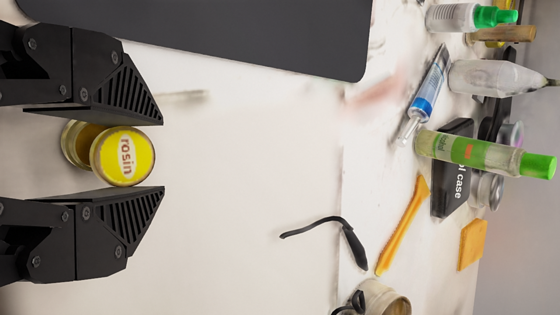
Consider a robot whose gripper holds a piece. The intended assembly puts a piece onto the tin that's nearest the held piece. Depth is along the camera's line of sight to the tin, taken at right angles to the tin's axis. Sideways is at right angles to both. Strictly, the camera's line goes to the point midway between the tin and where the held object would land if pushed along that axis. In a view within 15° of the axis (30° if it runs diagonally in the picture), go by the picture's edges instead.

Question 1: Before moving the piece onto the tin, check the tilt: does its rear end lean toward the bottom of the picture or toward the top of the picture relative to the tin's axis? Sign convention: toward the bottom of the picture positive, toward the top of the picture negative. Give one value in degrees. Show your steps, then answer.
Leading end at [121, 156]
10 mm back along its center line: [128, 156]
If it were straight, that would be at [129, 160]
The difference has a component of 3.4 px toward the top of the picture
At about 2.11 px/mm, that's 3.4 / 2.11 = 1.6 mm
Its rear end leans asin(1.6 / 10) = 9° that way, so its leading end points toward the bottom of the picture
So: -9

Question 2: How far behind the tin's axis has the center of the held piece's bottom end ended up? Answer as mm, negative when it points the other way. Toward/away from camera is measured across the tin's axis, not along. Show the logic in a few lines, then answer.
Leading end at [121, 156], tin at [100, 145]
Gap along the axis ≈ 10.8 mm
Pushed straight on, it lands at [112, 152]
Its miss has a component of 13.9 px away from the viewer
Scale that way ≈ 1.92 px/mm
Offset = 13.9 / 1.92 = 7.2 mm
So: 7.2

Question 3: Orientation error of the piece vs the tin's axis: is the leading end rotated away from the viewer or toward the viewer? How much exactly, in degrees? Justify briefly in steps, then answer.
Leading end at [121, 156]
10 mm back along its center line: [128, 156]
If it were straight, that would be at [129, 160]
The difference has a component of 2.9 px toward the viewer
At about 1.96 px/mm, that's 2.9 / 1.96 = 1.5 mm
Its rear end leans asin(1.5 / 10) = 9° that way, so its leading end points away from the viewer
So: 9 deg away
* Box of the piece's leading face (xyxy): [89, 126, 150, 186]
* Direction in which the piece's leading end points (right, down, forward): [-0.64, 0.02, 0.77]
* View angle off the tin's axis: 22 deg
